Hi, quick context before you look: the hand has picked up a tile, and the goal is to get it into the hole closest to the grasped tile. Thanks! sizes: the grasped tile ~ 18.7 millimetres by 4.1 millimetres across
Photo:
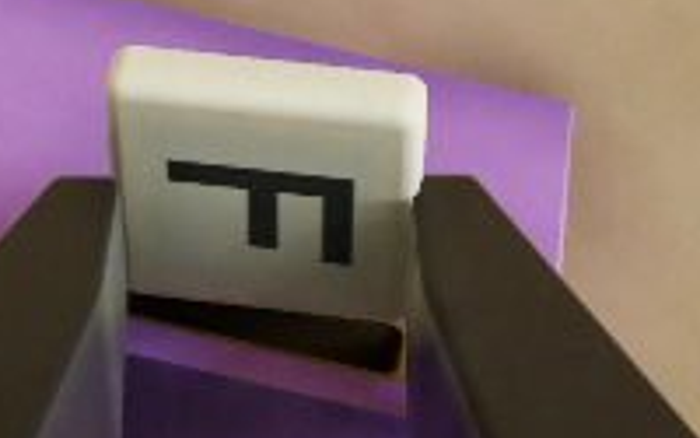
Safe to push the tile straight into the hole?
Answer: No. Swing the tile's rear end 9° right and 9° away from the camera, pivoting on its leading end. Then slide it straight in.
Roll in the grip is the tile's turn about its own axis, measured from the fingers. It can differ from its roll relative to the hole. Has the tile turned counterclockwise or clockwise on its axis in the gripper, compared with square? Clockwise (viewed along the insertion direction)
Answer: Clockwise
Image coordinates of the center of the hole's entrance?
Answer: (255, 317)
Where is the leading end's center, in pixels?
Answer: (267, 289)
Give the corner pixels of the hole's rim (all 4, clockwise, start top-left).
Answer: (116, 259), (405, 327), (398, 377), (102, 307)
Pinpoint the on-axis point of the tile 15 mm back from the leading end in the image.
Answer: (265, 122)
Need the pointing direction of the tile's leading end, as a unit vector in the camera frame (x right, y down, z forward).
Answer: [0.01, 0.65, 0.76]
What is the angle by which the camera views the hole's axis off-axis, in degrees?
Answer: 48°
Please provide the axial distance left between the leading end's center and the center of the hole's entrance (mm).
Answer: 2.9 mm
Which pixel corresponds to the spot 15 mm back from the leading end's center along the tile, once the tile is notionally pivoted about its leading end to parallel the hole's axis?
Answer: (313, 104)
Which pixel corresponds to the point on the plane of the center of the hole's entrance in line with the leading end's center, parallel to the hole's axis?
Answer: (258, 322)
